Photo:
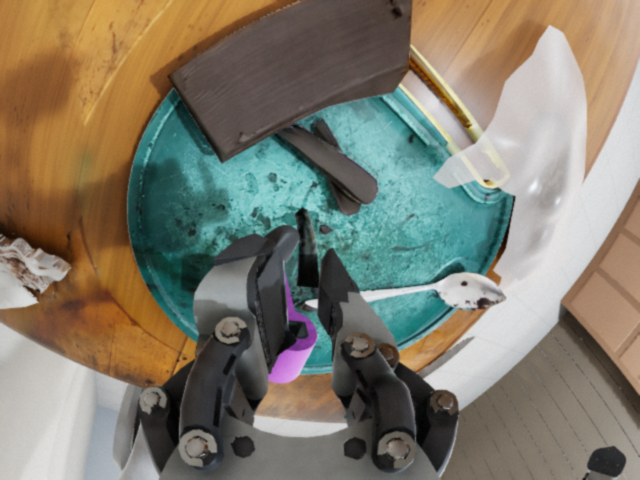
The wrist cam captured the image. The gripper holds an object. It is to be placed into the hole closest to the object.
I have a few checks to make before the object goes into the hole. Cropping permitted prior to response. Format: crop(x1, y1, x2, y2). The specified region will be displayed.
crop(220, 200, 400, 380)
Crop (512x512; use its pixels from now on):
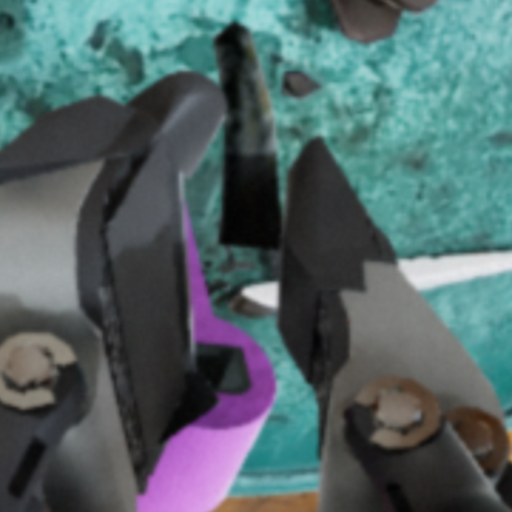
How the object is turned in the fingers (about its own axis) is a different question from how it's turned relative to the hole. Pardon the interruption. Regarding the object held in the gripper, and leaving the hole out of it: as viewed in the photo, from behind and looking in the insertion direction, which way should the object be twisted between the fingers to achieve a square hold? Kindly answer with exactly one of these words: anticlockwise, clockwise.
anticlockwise
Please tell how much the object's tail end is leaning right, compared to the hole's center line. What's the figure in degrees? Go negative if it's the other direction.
-18
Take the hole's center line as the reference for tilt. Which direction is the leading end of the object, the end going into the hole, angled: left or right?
right
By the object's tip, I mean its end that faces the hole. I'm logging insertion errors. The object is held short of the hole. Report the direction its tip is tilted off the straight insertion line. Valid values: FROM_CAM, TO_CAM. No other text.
FROM_CAM
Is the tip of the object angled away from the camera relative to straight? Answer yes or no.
yes
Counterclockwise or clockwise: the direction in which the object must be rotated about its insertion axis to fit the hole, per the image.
counterclockwise
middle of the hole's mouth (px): [200, 366]
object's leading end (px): [250, 241]
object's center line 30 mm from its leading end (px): [240, 85]
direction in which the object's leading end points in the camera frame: [0.02, 0.82, 0.57]
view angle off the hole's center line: 45°
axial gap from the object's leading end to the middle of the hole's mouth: 30.4 mm
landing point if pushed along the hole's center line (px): [200, 364]
